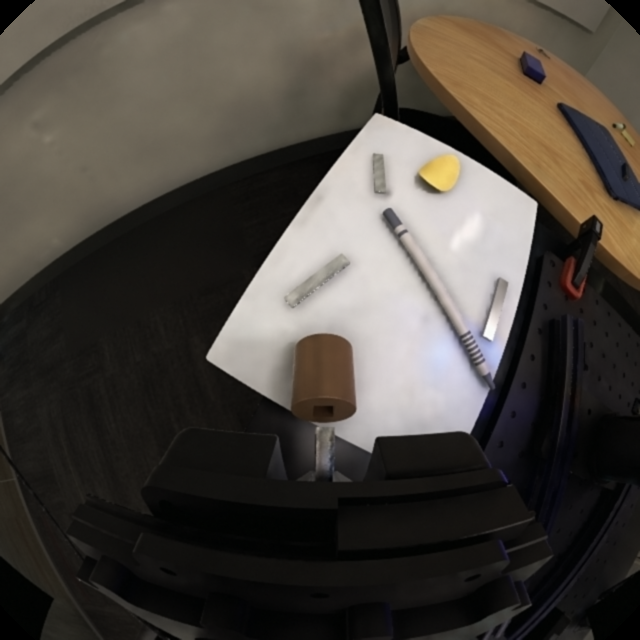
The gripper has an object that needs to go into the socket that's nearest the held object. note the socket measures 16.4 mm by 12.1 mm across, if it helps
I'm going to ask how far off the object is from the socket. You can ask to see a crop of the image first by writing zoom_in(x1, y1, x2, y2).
zoom_in(280, 380, 400, 500)
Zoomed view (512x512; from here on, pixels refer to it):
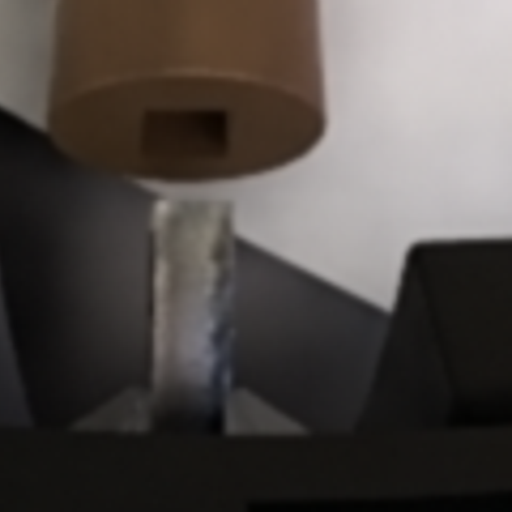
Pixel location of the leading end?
x=191, y=202
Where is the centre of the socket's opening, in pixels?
x=186, y=134
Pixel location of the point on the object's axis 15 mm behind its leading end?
x=189, y=314
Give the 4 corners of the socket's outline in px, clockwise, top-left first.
x=142, y=108, x=237, y=110, x=226, y=157, x=139, y=155
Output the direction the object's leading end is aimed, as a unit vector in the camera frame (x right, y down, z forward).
[0.02, -0.91, 0.41]
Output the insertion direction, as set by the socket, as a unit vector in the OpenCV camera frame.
[0.01, -0.76, 0.65]
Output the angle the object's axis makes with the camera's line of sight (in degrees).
86 degrees
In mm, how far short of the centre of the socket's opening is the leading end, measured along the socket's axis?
9.1 mm
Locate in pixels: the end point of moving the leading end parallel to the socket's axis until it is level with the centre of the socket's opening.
x=191, y=138
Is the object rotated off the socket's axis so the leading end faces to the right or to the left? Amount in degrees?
Right, 1 degree
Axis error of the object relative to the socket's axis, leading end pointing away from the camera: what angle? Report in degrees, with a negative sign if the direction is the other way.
-16
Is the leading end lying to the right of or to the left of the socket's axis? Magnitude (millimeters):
Right, 0.6 mm
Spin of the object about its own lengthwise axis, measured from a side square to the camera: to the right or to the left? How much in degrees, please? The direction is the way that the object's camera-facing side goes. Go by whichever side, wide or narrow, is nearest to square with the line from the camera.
Right, 3 degrees
